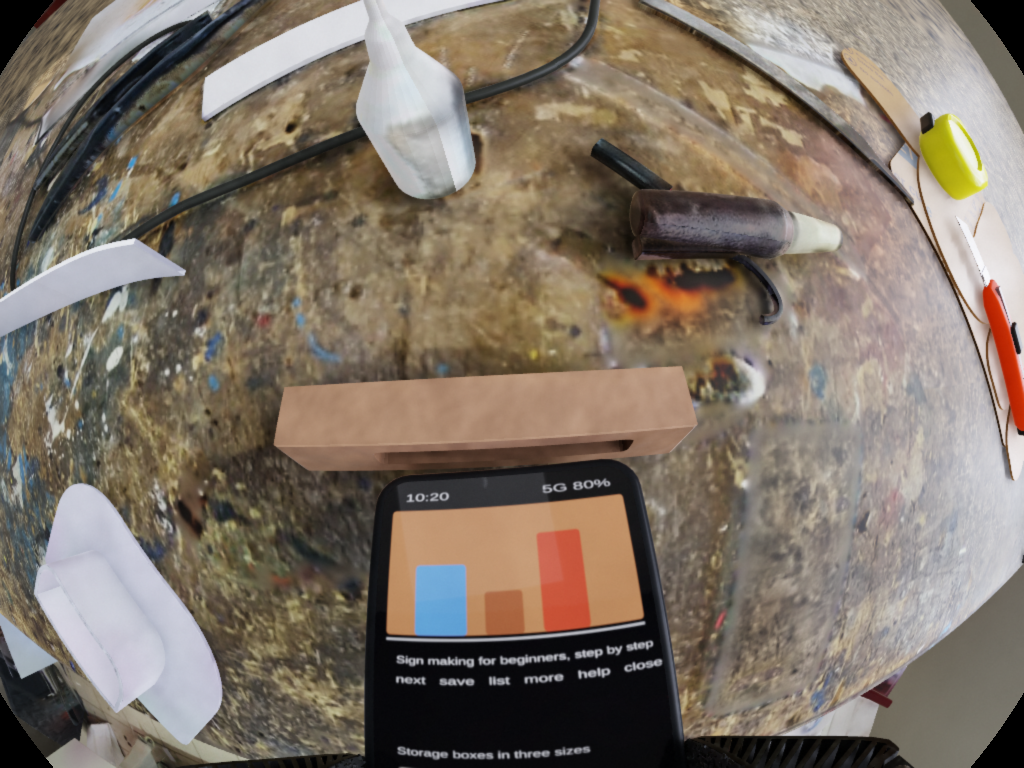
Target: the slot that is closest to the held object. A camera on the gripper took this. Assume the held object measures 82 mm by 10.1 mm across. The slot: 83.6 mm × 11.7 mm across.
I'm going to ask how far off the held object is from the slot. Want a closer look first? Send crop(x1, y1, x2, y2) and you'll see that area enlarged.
crop(290, 228, 830, 768)
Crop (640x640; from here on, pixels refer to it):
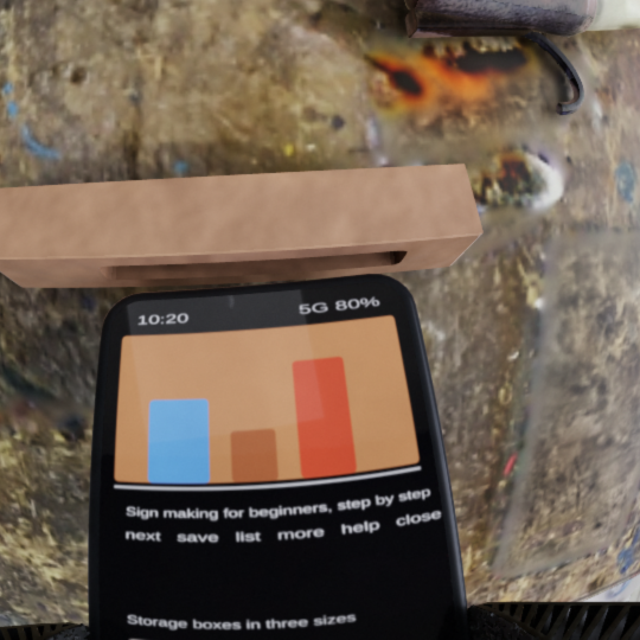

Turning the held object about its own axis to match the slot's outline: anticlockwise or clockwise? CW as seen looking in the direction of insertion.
Clockwise

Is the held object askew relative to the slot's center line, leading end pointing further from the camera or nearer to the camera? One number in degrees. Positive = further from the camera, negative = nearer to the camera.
+11

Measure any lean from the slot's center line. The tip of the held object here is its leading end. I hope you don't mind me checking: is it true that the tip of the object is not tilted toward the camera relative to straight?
Yes

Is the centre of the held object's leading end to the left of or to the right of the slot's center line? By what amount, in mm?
0.3 mm right

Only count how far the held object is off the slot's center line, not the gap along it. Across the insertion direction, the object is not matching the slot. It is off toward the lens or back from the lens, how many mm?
Back from the lens, 1.6 mm.

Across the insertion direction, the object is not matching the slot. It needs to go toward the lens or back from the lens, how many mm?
Toward the lens, 1.6 mm.

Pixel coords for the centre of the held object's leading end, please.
[255, 290]

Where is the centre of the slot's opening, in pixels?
[253, 268]

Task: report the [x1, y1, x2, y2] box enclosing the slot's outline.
[95, 249, 409, 280]

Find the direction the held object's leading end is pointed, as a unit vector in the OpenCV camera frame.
[-0.05, -0.77, 0.64]

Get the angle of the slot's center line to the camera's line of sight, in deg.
71

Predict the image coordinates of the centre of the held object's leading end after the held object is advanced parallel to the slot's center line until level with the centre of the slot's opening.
[254, 269]

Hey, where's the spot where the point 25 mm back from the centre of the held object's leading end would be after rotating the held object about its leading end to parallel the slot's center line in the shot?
[260, 383]

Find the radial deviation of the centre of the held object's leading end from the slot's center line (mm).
1.6
